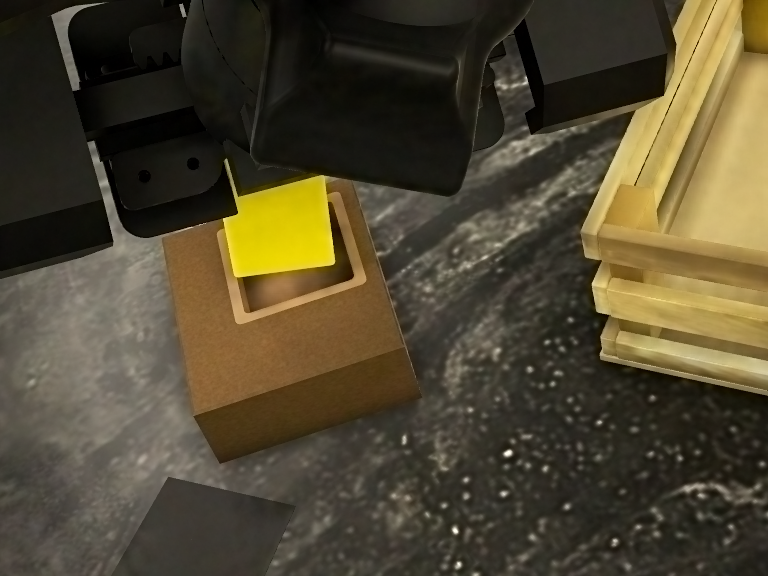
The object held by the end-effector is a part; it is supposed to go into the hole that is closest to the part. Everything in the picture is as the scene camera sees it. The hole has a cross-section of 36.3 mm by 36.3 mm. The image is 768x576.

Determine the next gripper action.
Tilt the part's tail end 10.2° to the left and 4.3° toward the viewer, pivoting on its lower end. Twist it 5.7° anticlockwise, as seen from its tail end. Shift the part 1.9 mm toward the viewer. Then push it straight in.
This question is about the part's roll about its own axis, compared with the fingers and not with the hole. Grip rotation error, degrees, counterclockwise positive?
-12.9°
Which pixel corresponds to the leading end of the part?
(281, 239)
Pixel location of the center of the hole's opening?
(289, 256)
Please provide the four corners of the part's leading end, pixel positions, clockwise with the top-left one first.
(230, 214), (327, 201), (335, 265), (234, 278)
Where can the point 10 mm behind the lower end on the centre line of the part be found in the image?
(278, 214)
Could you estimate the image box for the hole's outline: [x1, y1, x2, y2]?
[227, 200, 355, 314]
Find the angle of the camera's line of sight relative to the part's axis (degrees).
50.2°
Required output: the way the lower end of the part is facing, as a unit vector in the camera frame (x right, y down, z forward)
[0.07, 0.74, 0.67]
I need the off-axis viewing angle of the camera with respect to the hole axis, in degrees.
44.3°
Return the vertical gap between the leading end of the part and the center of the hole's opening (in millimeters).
6.4 mm
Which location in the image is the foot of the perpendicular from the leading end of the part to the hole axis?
(284, 242)
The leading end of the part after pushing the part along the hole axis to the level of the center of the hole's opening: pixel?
(287, 252)
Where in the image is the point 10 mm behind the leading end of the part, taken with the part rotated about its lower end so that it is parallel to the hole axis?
(273, 218)
